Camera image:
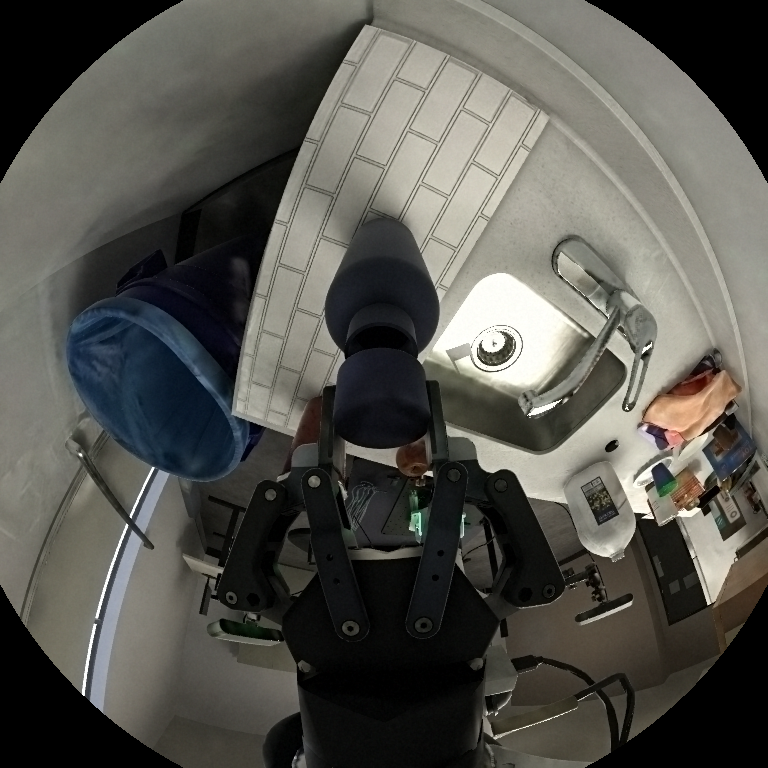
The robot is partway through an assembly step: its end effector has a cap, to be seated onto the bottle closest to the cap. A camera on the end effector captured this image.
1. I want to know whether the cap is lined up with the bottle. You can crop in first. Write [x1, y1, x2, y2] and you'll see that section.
[310, 290, 460, 440]
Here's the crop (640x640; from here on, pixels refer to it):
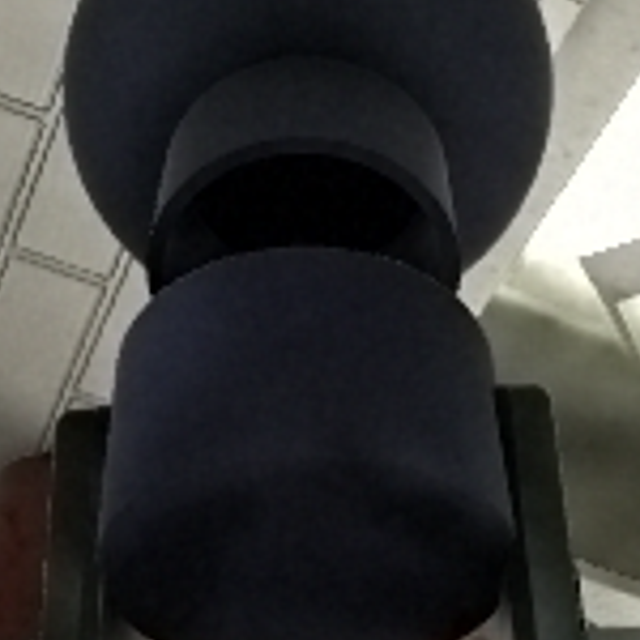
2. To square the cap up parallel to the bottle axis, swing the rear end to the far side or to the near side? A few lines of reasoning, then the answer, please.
If it were straight, the cap would be seen about 39° from end-on
It's seen about 49° from end-on
Its rear end leans 49 - 39 = 10° to the far side, so its leading end points to the near side
So: near side
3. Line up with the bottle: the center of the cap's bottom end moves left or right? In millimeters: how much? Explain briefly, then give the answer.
Leading end at [304, 378], bottle at [303, 276]
Gap along the axis ≈ 10.1 mm
Pushed straight on, it lands at [305, 324]
Its miss has a component of 3.3 px right
Scale that way ≈ 8.54 px/mm
Offset = 3.3 / 8.54 = 0.4 mm
So: left, 0.4 mm
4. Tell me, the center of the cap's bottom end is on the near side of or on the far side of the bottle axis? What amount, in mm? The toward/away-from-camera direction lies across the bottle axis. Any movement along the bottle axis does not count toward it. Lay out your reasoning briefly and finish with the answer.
Leading end at [304, 378], bottle at [303, 276]
Gap along the axis ≈ 10.1 mm
Pushed straight on, it lands at [305, 324]
Its miss has a component of 48.2 px to the far side
Scale that way ≈ 6.96 px/mm
Offset = 48.2 / 6.96 = 6.9 mm
So: far side, 6.9 mm
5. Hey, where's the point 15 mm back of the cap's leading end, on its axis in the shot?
[306, 486]
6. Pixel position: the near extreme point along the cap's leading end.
[309, 240]
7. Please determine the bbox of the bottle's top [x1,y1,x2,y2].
[145, 137, 460, 397]
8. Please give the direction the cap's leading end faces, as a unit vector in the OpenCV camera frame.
[-0.02, -0.77, 0.64]
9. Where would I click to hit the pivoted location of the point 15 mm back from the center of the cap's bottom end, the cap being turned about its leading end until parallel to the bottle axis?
[302, 469]
